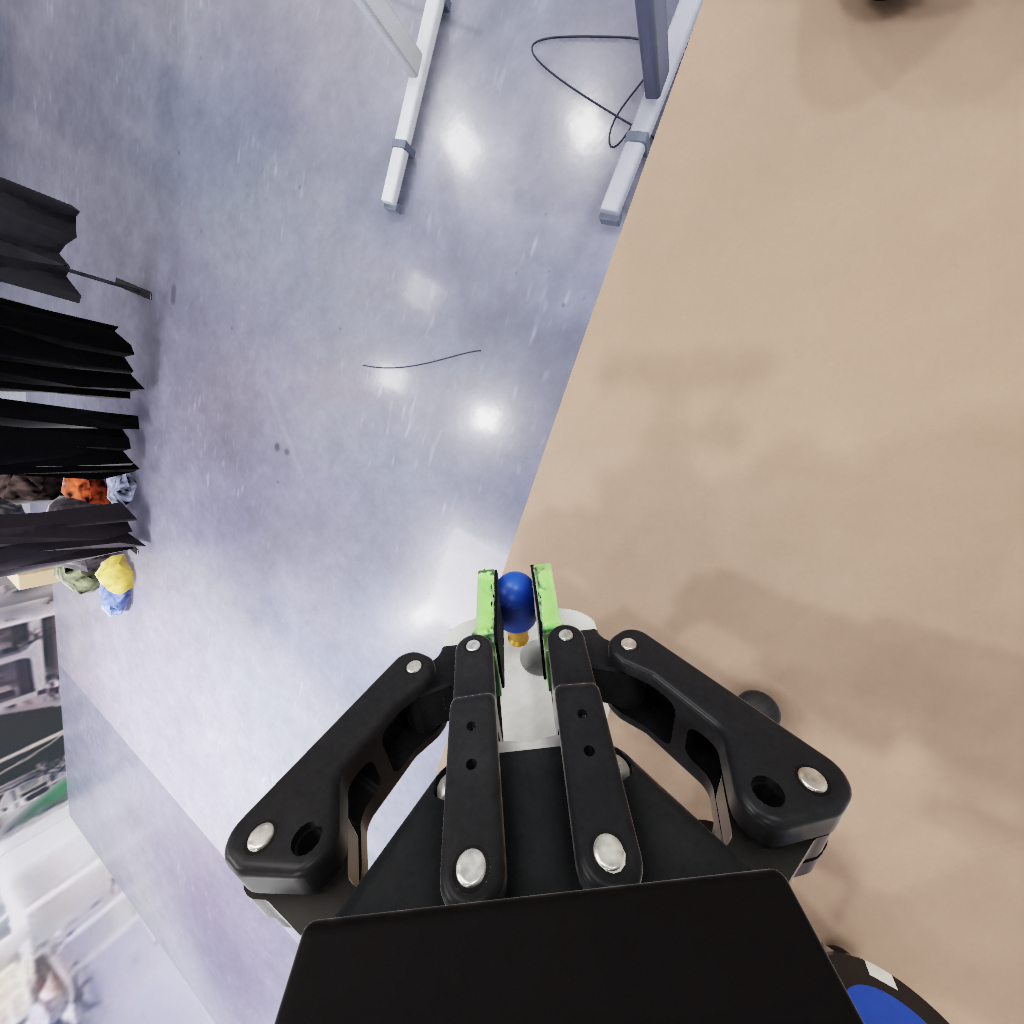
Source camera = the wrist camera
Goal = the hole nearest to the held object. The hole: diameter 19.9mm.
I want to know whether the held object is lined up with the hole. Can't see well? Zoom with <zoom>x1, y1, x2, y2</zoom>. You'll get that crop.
<zoom>460, 560, 610, 710</zoom>
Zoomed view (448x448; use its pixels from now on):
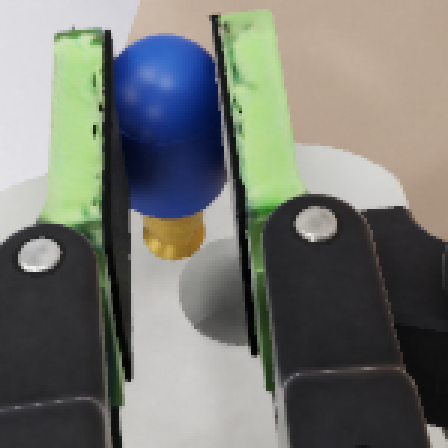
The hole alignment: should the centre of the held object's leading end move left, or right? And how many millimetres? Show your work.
Leading end at (174, 238), hole at (238, 289)
Gap along the axis ≈ 12.9 mm
Pushed straight in, it lands at (177, 283)
Its miss has a component of 60.7 px left
Scale that way ≈ 5.96 px/mm
Offset = 60.7 / 5.96 = 10.2 mm
Answer: 10.2 mm right
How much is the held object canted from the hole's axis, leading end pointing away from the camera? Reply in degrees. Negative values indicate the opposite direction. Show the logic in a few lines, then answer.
If it were straight, the held object would be seen about 33° from end-on
It's seen about 34° from end-on
Its tail end leans 34 - 33 = 1° away from the camera, so its leading end points towards the camera
Answer: -1
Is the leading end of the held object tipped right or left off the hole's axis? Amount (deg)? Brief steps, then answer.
Leading end at (174, 238)
30 mm back along its center line: (166, 118)
If it were straight, that would be at (168, 119)
The difference has a component of 1.7 px left
At about 6.88 px/mm, that's 1.7 / 6.88 = 0.2 mm
Its tail end leans asin(0.2 / 30) = 0° that way
Answer: 0 deg
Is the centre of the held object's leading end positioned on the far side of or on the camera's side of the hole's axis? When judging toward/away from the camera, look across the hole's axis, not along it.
far side
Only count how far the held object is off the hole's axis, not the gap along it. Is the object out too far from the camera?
Yes
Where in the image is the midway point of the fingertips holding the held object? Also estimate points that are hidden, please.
(165, 89)
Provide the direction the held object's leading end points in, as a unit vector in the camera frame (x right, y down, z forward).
[0.05, 0.79, 0.61]
